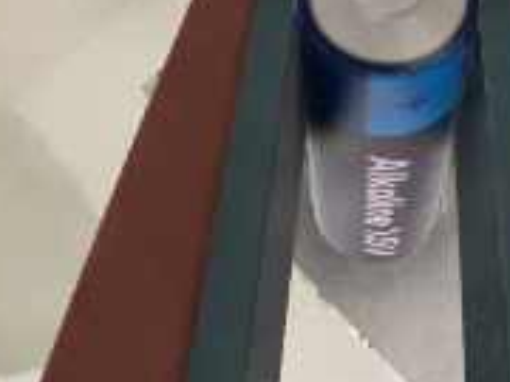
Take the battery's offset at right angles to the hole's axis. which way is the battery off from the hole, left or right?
left
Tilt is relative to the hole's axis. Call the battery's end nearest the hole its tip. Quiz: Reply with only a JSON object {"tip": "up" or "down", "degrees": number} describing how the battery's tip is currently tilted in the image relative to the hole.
{"tip": "down", "degrees": 10}
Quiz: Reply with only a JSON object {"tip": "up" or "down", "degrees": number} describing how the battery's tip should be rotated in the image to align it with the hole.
{"tip": "up", "degrees": 10}
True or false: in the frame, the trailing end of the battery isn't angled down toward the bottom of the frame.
True
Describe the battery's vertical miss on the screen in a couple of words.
Too far down
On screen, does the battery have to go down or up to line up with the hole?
Up
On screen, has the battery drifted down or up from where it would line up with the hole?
Down
